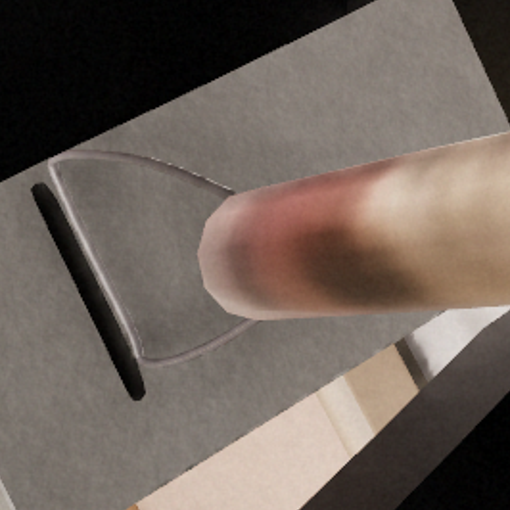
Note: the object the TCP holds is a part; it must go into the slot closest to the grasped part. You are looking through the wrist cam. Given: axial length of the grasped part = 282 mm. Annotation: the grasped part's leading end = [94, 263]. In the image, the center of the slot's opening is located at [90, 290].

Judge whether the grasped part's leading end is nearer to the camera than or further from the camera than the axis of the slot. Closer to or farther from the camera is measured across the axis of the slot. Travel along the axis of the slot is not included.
further
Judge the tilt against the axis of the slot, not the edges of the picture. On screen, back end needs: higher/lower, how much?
Higher, 5.9°
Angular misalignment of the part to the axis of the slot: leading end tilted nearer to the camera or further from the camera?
nearer
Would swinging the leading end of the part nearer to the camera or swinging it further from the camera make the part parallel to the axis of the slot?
further
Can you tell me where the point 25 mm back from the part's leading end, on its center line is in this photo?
[163, 252]
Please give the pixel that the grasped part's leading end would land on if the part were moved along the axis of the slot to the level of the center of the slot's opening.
[90, 266]
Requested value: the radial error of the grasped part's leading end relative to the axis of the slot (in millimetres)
3.8 mm
